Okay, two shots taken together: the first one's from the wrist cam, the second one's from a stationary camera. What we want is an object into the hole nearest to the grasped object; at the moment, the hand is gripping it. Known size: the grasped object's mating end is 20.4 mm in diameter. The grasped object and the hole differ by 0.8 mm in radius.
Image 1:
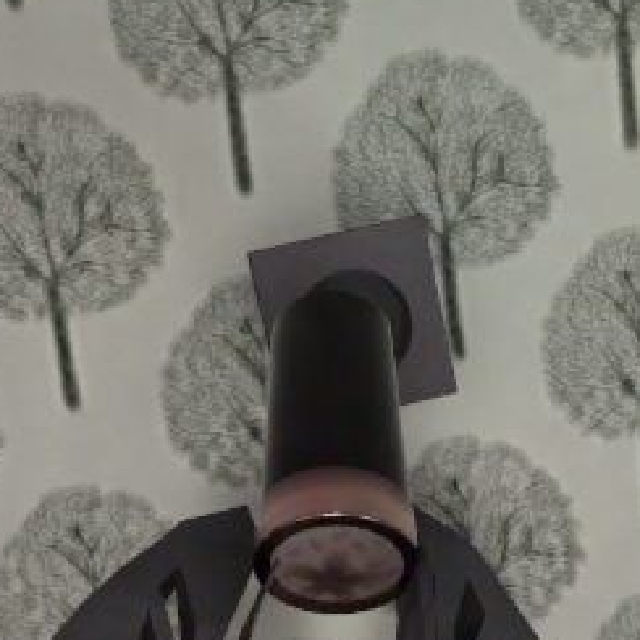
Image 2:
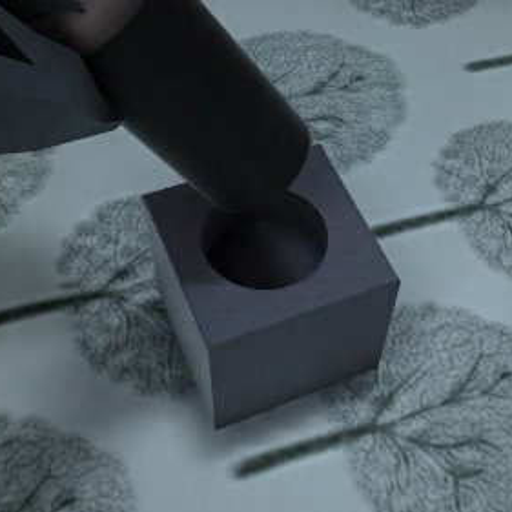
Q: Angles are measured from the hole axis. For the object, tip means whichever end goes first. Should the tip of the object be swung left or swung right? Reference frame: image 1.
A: It should be swung left.
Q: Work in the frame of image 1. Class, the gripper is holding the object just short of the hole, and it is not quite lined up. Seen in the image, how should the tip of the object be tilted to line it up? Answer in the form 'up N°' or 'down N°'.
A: down 33°
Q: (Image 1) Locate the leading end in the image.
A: x=331, y=338
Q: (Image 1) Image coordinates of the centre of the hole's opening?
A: x=354, y=328
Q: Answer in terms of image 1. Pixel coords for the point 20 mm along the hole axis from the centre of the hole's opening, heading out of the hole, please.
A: x=371, y=339
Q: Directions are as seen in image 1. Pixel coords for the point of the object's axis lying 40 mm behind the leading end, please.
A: x=335, y=530
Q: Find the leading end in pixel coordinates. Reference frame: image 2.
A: x=256, y=159
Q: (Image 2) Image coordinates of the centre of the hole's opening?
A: x=264, y=236
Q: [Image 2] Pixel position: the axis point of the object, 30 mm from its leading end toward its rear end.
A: x=135, y=39
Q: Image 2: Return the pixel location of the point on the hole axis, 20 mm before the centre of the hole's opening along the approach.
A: x=266, y=160
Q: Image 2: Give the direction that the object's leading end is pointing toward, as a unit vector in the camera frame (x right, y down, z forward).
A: [0.46, 0.45, 0.76]
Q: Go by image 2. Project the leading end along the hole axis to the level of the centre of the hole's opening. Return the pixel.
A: x=256, y=209
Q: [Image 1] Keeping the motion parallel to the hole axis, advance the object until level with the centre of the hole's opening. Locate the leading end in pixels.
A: x=323, y=331
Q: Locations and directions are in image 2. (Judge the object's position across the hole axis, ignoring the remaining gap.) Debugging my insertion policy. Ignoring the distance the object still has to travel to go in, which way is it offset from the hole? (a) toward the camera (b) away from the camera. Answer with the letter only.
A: b
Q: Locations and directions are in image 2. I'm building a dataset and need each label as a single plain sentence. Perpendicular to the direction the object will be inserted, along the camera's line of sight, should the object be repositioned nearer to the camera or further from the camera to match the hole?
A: It should be repositioned nearer to the camera.
